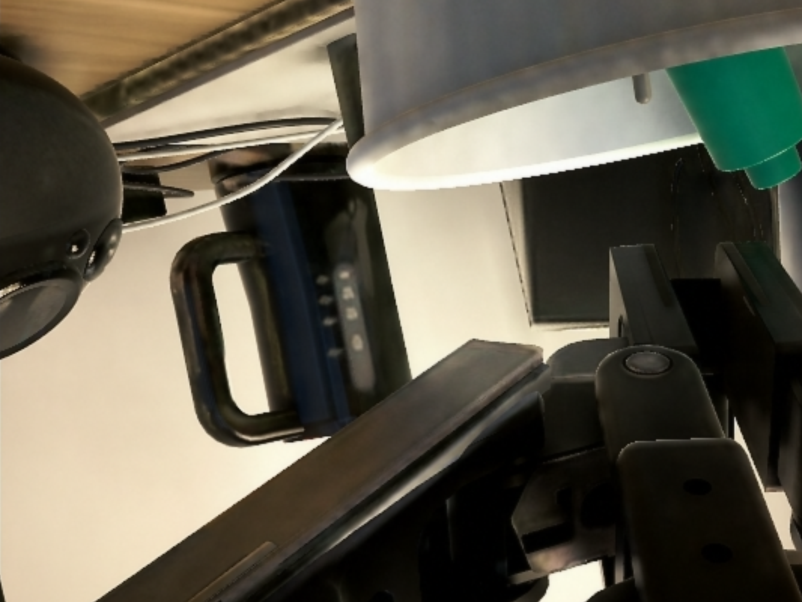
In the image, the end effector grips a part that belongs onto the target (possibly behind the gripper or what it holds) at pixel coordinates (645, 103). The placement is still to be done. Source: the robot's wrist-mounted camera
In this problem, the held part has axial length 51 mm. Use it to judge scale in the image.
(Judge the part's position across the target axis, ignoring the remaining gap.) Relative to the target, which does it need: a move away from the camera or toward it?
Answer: toward
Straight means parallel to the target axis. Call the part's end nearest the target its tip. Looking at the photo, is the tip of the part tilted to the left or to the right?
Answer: To the right.
